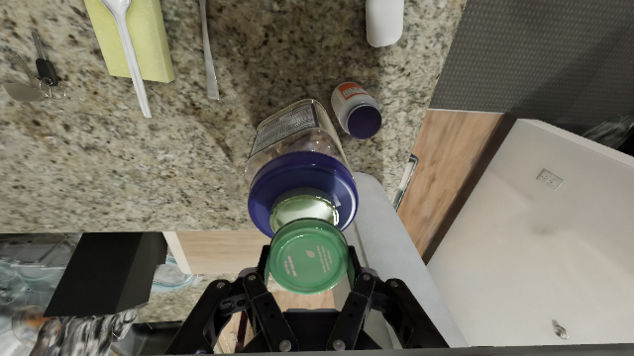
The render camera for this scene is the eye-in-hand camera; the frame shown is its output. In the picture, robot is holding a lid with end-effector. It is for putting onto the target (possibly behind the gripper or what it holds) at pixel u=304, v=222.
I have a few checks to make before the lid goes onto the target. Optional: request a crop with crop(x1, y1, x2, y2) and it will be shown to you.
crop(230, 150, 390, 310)
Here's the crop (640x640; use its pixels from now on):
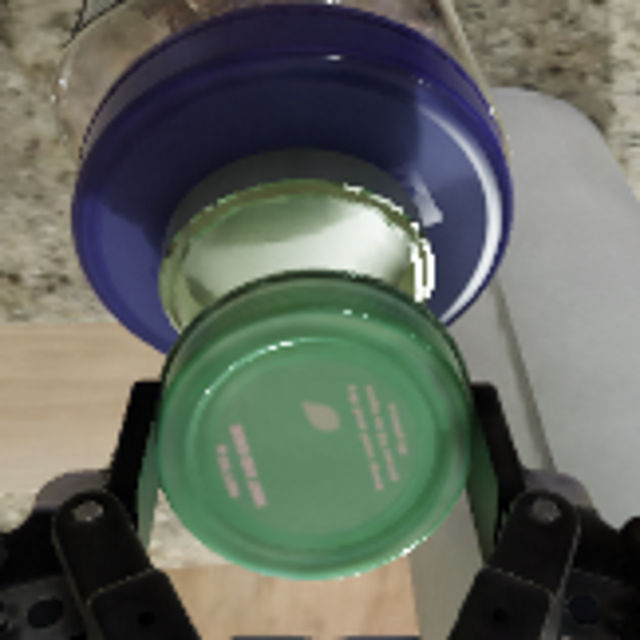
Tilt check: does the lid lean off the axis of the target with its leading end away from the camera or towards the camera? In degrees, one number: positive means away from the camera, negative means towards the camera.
19
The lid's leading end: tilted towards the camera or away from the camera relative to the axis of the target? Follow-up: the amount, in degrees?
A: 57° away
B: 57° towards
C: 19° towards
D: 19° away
D
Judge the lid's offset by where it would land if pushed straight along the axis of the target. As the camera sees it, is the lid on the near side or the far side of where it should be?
the far side
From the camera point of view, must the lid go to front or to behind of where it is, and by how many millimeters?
To front, 12.2 mm
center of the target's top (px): (298, 291)
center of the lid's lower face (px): (314, 411)
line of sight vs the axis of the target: 47°
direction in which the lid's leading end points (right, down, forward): [-0.05, -0.28, 0.96]
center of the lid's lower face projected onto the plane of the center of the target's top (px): (309, 324)
